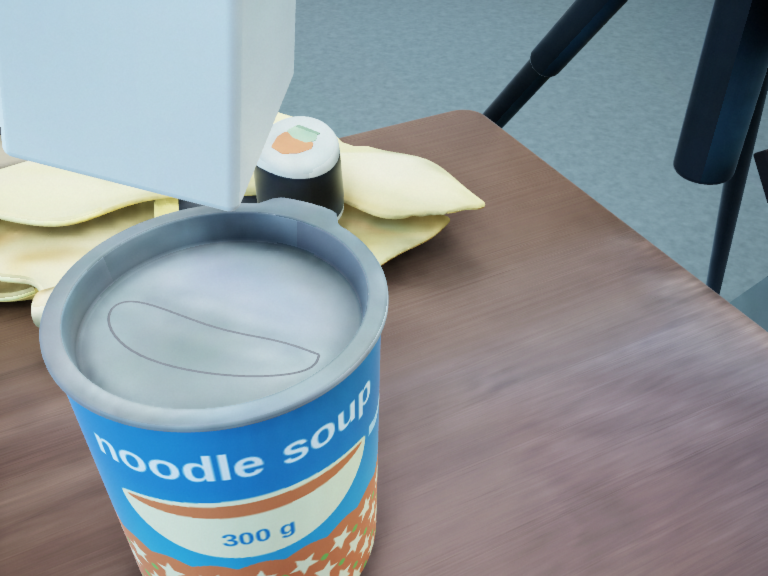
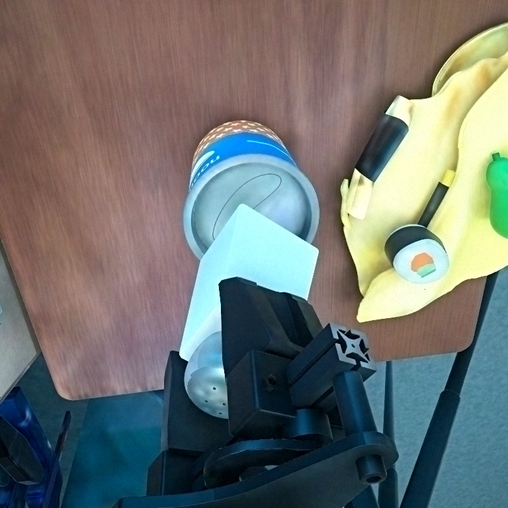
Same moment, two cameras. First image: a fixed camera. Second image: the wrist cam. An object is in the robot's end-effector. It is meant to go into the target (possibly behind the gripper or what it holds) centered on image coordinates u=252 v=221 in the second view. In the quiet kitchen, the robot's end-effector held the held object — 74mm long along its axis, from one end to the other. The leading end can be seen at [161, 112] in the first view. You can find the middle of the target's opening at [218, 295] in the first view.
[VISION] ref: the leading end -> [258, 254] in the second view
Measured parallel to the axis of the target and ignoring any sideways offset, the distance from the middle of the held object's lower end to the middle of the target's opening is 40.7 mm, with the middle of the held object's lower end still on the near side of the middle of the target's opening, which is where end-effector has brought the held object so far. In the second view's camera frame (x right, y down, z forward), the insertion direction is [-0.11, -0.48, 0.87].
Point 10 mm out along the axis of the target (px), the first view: [210, 254]
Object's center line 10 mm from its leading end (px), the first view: [160, 59]
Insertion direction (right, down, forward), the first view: [0.01, 0.77, 0.63]
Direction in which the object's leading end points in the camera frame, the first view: [-0.19, 0.63, 0.76]
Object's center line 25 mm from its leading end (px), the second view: [249, 293]
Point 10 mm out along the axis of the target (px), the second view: [254, 230]
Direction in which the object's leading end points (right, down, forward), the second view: [0.14, -0.56, 0.81]
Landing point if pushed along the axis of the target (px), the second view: [248, 214]
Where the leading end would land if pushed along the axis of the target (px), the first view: [200, 306]

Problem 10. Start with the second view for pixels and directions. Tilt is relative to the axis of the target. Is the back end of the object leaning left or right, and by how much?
Left, 16°

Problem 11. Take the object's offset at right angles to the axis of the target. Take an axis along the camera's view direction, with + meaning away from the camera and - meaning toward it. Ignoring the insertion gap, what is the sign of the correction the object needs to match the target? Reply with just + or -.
+

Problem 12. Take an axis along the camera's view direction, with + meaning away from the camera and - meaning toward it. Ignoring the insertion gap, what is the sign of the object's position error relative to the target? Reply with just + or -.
-

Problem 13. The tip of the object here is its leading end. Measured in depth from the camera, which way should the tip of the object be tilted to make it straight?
Away from the camera

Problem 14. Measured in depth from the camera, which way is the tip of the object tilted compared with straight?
Toward the camera

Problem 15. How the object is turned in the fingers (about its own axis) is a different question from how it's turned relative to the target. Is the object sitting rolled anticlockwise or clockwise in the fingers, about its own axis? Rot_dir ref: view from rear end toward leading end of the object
Clockwise

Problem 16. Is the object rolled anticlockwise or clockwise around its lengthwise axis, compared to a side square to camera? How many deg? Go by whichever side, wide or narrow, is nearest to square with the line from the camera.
21° clockwise
